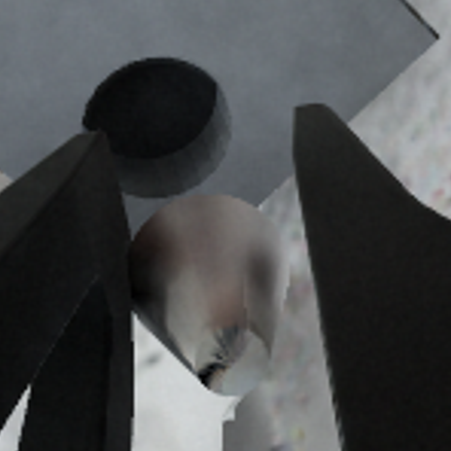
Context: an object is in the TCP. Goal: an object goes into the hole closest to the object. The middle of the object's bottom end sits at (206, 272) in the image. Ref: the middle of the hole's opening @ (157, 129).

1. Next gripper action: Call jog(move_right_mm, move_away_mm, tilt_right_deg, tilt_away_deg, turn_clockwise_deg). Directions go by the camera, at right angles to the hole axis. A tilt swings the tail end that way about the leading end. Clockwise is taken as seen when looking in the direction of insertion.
jog(-0.6, -3.5, 0, 6, 0)

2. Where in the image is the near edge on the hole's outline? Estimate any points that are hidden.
(136, 60)

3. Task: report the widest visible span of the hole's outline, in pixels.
153 px

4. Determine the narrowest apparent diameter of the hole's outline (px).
140 px

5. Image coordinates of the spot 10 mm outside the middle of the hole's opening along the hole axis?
(167, 164)

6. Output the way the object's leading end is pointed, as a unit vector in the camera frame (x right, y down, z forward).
[-0.10, -0.15, 0.98]

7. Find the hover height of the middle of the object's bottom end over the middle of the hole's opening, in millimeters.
28 mm

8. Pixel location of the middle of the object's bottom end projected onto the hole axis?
(191, 243)

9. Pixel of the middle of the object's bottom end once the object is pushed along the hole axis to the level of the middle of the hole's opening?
(170, 153)
